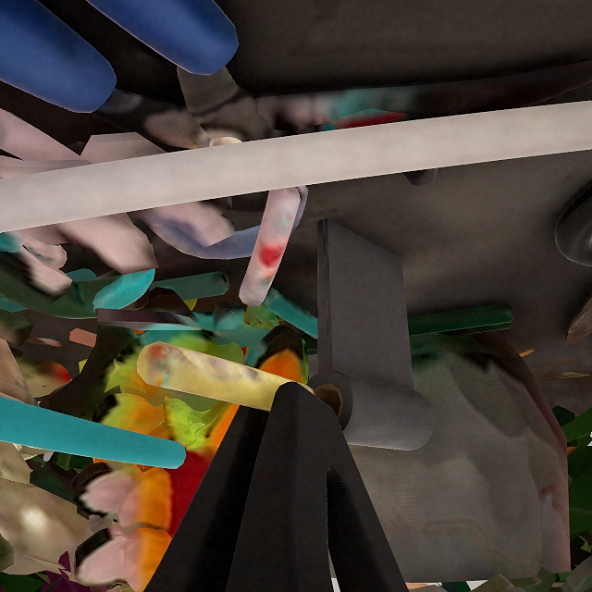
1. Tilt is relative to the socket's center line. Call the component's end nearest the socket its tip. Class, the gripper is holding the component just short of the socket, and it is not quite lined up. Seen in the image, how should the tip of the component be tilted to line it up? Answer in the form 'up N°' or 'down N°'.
up 3°
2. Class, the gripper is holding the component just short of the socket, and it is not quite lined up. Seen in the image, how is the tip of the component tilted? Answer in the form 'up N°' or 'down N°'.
down 3°
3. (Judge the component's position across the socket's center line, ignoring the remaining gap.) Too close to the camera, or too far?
Too close.
